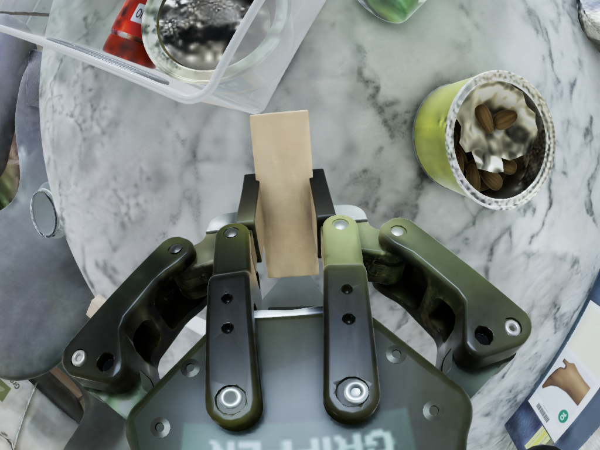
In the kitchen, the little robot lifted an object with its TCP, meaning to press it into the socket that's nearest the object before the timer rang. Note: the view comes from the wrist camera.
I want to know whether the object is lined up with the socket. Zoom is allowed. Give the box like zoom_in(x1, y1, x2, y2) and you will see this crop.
zoom_in(140, 50, 460, 370)
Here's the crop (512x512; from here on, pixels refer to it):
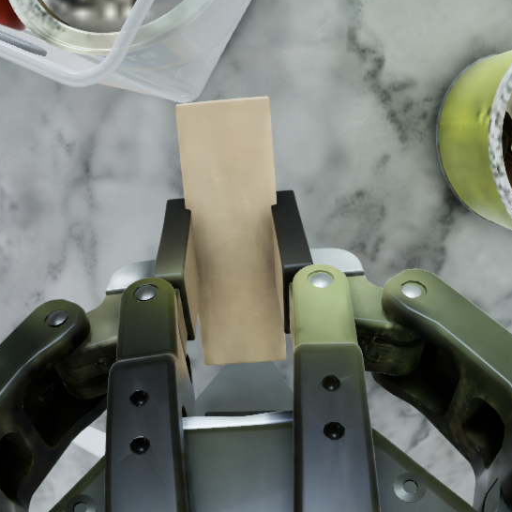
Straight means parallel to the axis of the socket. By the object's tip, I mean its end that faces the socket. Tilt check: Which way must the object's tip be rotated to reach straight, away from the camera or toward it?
The tip must be rotated 3° toward the camera.
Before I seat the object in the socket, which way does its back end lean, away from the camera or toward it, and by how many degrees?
Toward the camera, by 3 degrees.
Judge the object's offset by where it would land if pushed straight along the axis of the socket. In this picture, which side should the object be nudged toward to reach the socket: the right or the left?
It should be nudged toward the left.
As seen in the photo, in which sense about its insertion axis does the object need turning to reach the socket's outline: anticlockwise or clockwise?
clockwise
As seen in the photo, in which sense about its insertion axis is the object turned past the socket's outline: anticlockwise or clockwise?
anticlockwise
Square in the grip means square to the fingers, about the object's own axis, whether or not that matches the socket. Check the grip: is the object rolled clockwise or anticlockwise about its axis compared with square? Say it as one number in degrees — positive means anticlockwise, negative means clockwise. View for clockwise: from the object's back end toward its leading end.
-1
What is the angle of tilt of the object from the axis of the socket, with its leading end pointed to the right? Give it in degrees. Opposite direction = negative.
1
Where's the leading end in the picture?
[245, 352]
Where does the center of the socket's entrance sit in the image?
[242, 425]
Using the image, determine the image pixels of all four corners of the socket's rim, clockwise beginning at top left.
[205, 411], [283, 410], [284, 438], [198, 440]
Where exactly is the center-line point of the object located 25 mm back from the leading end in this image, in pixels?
[238, 276]
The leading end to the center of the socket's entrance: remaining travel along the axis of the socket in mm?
27.0 mm
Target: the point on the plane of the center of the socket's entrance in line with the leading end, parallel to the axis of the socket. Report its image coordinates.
[250, 425]
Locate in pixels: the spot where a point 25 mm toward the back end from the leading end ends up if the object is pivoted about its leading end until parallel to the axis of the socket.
[240, 275]
